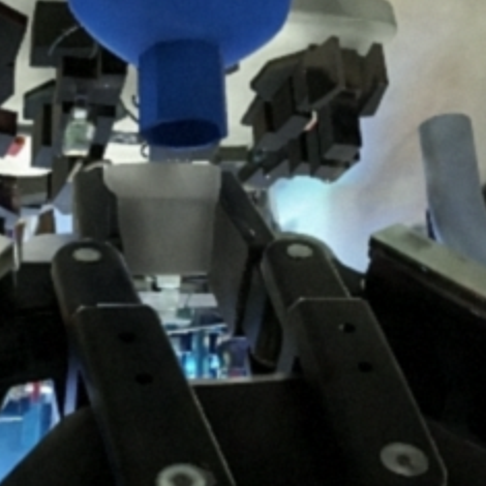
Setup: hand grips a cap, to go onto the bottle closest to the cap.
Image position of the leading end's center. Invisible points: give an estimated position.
x=161, y=167
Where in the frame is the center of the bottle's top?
x=184, y=134
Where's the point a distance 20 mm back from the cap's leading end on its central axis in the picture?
x=160, y=260
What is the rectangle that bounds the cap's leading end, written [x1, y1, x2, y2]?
[103, 161, 220, 173]
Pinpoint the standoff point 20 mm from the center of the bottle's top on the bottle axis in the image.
x=185, y=222
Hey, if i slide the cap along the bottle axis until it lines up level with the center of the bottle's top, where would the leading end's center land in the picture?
x=161, y=133
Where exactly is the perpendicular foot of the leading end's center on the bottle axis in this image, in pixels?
x=184, y=168
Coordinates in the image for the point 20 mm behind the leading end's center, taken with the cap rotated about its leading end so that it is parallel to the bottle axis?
x=161, y=258
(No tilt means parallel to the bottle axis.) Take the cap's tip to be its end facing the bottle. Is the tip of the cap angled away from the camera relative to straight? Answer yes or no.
no
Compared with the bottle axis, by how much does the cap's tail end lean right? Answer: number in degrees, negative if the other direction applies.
-1
